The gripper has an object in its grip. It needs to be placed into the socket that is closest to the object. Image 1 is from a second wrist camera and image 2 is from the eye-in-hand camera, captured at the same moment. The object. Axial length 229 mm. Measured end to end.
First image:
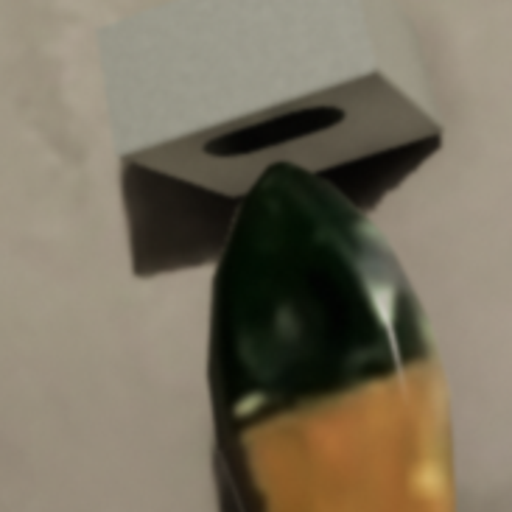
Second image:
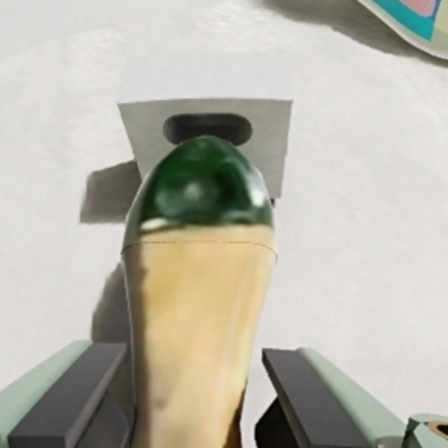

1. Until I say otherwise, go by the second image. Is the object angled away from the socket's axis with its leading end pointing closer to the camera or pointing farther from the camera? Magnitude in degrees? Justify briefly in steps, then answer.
If it were straight, the object would be seen about 46° from end-on
It's seen about 45° from end-on
Its back end leans 46 - 45 = 1° closer to the camera, so its leading end points farther from the camera
=> 1° farther
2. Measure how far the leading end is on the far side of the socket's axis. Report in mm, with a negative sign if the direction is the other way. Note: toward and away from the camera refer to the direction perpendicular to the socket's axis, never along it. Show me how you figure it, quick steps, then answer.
The second image: leading end at [207, 139], socket at [207, 130]
The first image: leading end at [279, 165], socket at [273, 132]
Let g be the gap along the axis, d the offset away from the second image's camera, and s the offset to the right in the second image
s ≈ 0.2 mm
In the second image it looks 2.7 mm out along the axis: 0.7 g + 0.71 d = 2.7
In the first image it looks 5.6 mm out along the axis: 0.96 g + 0.28 d - 0.06 s = 5.6
Solving: g = 6.6 mm, d = -2.8 mm
=> -2.8
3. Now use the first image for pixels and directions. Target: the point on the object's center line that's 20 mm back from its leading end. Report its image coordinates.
[304, 284]
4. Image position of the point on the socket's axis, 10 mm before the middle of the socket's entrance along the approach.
[286, 188]
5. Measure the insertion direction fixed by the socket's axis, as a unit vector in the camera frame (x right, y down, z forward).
[-0.21, -0.89, 0.41]
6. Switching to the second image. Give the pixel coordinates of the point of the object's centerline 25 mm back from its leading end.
[202, 205]
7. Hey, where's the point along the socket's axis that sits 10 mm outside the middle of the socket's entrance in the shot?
[205, 153]
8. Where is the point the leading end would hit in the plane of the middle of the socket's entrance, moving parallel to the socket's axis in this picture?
[208, 124]
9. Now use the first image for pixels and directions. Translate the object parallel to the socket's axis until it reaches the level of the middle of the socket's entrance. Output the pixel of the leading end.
[271, 128]
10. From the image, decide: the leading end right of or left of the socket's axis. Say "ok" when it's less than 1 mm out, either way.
ok
